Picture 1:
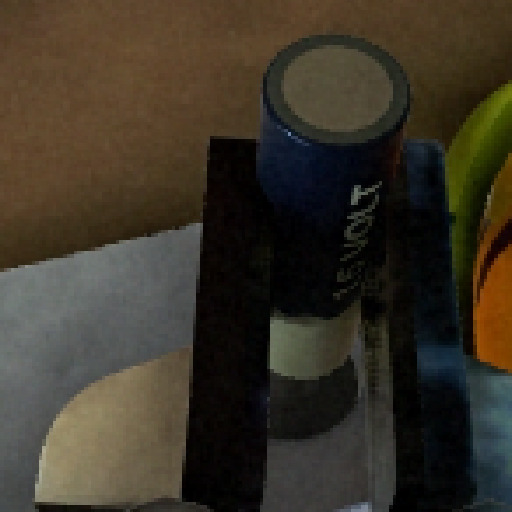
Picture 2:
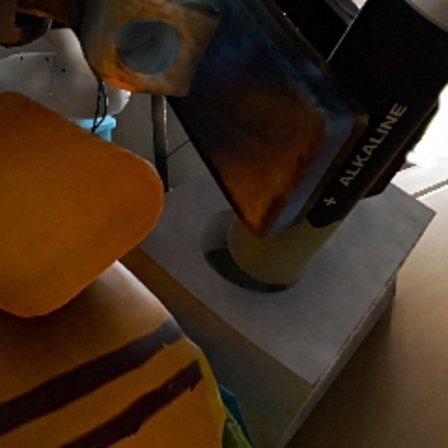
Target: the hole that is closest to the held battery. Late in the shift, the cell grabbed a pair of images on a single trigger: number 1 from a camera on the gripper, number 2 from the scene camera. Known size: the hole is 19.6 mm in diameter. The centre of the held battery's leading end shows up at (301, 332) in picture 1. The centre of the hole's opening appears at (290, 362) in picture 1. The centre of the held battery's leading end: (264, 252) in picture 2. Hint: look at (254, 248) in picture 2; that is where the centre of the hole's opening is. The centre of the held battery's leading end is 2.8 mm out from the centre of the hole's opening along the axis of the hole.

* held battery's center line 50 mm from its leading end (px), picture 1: (336, 89)
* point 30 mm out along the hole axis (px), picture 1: (300, 284)
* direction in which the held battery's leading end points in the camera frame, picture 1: [-0.05, 0.65, 0.76]
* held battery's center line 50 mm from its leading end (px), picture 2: (435, 7)
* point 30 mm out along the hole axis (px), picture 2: (314, 106)
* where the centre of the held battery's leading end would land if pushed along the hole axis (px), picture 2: (259, 263)
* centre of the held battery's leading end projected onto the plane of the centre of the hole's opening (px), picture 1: (300, 338)
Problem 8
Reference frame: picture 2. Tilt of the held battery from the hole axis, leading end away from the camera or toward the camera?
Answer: away
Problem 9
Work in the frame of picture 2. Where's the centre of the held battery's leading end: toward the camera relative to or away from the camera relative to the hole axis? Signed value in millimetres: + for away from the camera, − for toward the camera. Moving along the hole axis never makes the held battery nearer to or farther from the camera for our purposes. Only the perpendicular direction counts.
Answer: -2.9
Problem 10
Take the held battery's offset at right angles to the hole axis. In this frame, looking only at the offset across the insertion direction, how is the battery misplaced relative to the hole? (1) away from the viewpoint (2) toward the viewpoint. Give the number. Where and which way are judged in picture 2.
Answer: 2
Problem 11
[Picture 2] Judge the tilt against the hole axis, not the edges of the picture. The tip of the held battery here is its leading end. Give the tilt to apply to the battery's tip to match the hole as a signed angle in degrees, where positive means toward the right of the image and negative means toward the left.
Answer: +7°
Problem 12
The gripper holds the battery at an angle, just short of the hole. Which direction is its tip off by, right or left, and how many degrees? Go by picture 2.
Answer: Left, 7 degrees
